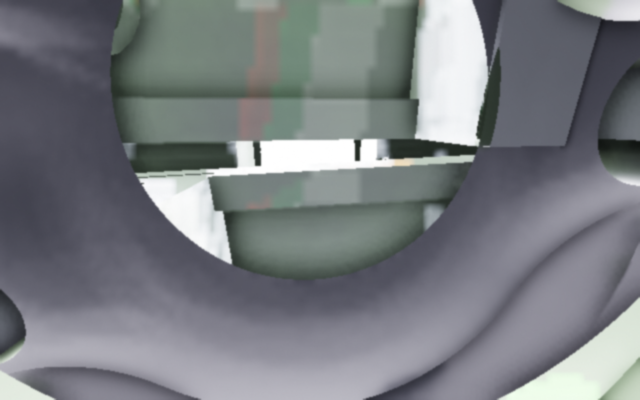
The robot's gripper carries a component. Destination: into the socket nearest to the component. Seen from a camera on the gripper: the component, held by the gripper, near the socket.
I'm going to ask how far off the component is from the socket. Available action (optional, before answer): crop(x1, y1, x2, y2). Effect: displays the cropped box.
crop(250, 90, 350, 190)
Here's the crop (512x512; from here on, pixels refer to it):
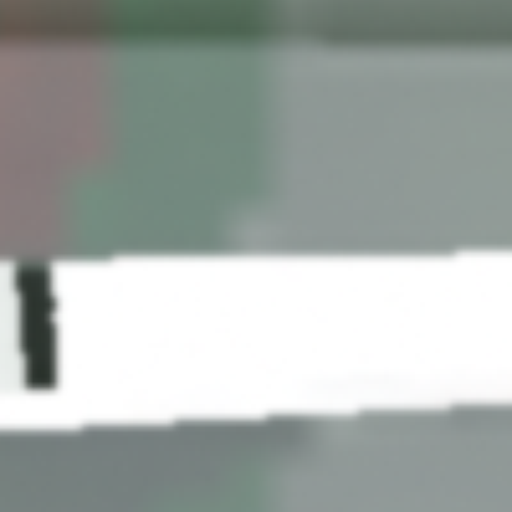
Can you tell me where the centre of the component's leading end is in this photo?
x=283, y=261
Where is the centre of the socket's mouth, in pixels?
x=365, y=260
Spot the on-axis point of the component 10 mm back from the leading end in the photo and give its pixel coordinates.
x=287, y=336
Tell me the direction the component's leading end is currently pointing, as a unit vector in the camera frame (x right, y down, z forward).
[-0.07, -0.90, 0.42]
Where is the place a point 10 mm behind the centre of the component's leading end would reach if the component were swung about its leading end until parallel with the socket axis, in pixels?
x=286, y=326
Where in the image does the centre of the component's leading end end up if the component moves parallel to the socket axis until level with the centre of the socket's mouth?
x=282, y=236
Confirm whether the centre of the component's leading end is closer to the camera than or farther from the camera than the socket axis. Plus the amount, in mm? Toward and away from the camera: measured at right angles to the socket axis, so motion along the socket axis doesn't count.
Closer, 4.4 mm
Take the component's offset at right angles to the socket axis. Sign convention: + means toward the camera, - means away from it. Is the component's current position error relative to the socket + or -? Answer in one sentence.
The error is +.
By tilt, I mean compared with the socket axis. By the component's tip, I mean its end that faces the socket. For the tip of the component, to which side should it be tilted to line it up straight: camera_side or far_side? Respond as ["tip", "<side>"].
["tip", "far_side"]
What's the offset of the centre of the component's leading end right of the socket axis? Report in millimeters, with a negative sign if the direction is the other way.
-9.2
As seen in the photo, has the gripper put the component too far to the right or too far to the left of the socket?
It has put it too far to the left.
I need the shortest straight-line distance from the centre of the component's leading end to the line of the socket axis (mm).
10.2 mm
